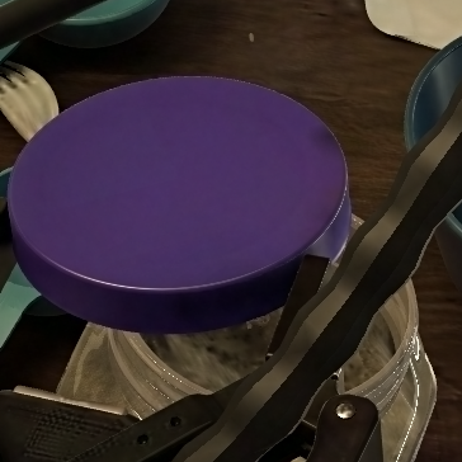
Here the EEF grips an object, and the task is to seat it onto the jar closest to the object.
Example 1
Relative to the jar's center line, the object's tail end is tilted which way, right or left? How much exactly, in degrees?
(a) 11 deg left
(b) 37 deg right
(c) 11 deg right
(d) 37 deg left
a
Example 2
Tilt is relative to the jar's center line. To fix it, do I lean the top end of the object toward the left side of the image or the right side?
Right side
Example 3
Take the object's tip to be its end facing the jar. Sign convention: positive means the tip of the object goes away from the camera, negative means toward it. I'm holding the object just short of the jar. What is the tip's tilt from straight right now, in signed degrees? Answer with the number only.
-3
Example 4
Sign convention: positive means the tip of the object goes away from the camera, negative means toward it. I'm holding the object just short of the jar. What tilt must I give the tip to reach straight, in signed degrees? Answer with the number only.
3
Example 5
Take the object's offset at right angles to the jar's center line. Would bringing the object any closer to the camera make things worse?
No
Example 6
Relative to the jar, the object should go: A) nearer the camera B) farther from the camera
A
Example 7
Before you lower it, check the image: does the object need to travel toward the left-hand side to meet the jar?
No
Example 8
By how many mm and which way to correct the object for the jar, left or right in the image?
27.5 mm right
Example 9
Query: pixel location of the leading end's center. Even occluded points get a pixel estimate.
[181, 215]
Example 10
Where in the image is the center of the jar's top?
[269, 290]
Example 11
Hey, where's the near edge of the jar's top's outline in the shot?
[250, 407]
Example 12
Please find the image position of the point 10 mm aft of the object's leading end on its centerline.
[179, 188]
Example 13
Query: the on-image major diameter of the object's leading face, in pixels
340
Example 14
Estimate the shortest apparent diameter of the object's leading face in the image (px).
220
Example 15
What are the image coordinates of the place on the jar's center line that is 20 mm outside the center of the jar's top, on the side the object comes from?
[279, 240]
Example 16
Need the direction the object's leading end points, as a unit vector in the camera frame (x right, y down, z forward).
[0.03, 0.74, 0.68]
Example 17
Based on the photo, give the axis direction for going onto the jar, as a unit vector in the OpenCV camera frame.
[-0.17, 0.68, 0.71]
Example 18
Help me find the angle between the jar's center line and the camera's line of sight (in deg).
44
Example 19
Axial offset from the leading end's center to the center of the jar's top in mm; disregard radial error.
11.1 mm
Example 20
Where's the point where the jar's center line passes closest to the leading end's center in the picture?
[274, 263]
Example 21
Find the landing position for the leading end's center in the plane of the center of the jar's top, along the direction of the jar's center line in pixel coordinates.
[177, 243]
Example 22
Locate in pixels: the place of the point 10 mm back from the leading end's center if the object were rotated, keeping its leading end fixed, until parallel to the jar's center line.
[185, 190]
